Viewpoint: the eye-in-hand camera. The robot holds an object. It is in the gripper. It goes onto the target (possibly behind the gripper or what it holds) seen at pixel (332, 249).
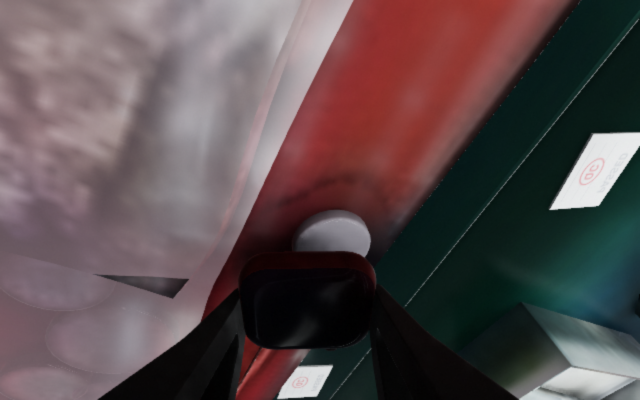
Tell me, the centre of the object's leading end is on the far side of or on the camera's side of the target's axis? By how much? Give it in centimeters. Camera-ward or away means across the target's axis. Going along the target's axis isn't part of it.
0.30 cm to the far side

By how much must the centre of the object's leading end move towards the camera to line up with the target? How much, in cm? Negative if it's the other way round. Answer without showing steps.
0.30

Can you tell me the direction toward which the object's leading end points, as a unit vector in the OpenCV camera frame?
[-0.04, -0.52, 0.86]

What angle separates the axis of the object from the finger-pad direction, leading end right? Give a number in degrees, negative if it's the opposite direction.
-1

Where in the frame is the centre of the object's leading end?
[307, 288]

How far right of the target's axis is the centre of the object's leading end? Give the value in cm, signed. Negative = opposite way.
-1.22

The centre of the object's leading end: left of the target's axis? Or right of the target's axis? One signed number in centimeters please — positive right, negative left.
-1.22

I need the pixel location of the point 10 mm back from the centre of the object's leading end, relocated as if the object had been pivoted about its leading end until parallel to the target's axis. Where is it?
[312, 313]

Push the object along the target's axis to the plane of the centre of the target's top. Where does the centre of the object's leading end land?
[302, 262]

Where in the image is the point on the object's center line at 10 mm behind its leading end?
[307, 311]

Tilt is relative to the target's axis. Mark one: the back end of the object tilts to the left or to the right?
left

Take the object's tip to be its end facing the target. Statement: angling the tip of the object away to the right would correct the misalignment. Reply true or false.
false

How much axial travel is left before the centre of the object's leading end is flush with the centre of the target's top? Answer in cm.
1.22 cm

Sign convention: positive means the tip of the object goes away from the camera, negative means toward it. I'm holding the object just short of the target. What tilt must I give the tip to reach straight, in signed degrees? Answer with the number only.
-6

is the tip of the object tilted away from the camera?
yes
